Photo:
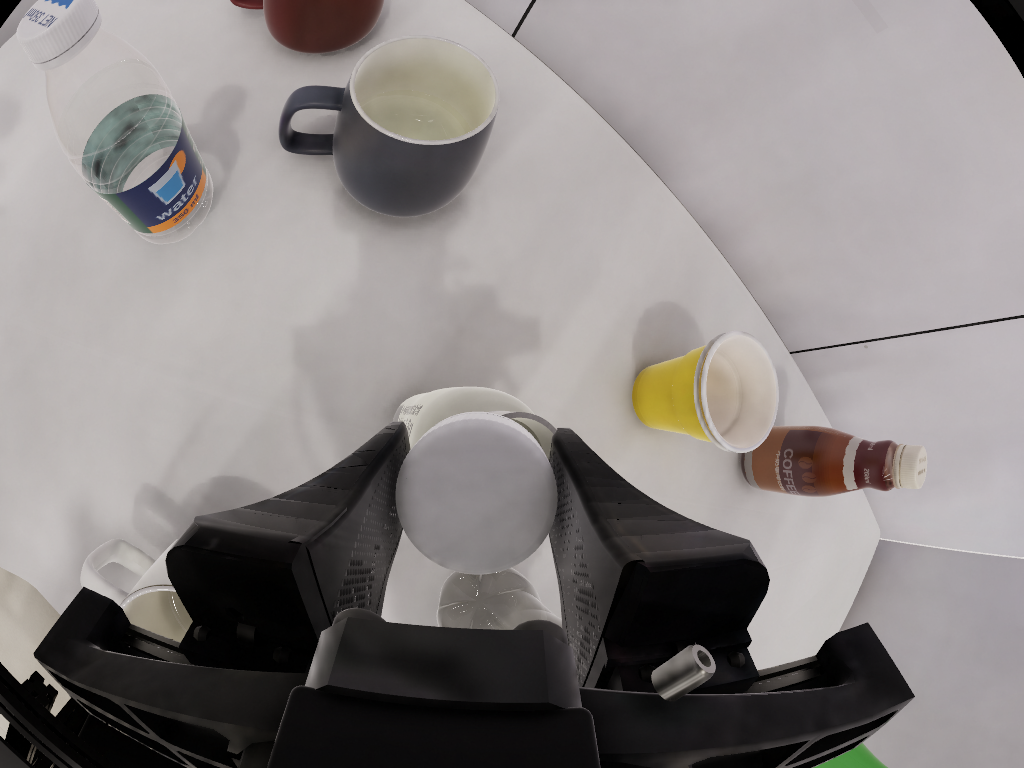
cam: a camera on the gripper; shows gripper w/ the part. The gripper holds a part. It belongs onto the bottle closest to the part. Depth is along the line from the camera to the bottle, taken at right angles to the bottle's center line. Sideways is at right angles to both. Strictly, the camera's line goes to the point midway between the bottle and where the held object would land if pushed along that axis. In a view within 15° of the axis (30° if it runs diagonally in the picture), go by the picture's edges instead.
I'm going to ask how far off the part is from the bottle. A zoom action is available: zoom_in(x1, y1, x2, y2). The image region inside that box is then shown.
zoom_in(290, 270, 650, 630)
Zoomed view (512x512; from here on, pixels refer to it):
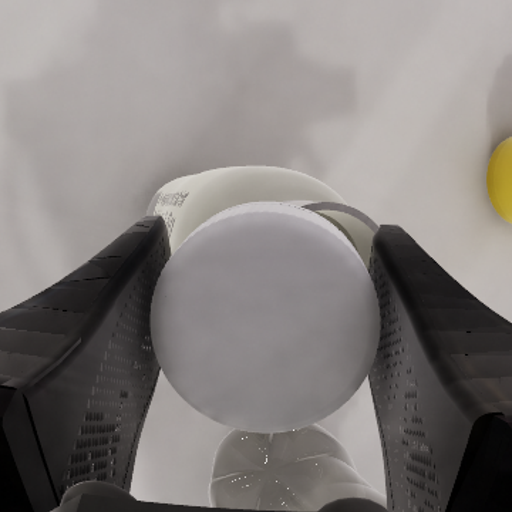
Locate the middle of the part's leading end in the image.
x=267, y=304
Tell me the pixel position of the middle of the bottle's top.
x=326, y=281
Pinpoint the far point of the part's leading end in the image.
x=359, y=345
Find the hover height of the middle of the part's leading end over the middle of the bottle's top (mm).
8.7 mm
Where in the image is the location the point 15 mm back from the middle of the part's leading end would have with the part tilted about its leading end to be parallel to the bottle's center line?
x=292, y=317
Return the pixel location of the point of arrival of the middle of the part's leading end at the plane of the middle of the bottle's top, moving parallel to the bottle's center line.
x=255, y=297
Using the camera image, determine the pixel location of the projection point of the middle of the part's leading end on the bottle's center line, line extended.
x=342, y=286
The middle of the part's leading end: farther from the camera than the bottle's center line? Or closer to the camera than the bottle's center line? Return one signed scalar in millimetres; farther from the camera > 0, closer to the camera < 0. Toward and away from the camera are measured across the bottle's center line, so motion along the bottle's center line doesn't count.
-12.9
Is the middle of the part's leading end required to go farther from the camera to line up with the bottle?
yes
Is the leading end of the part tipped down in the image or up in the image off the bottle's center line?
up
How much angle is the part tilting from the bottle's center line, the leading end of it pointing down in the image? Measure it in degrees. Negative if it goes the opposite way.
-11
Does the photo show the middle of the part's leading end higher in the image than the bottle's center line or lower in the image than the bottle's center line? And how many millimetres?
lower, 8.5 mm
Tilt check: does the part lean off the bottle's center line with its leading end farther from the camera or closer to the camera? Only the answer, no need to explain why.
farther
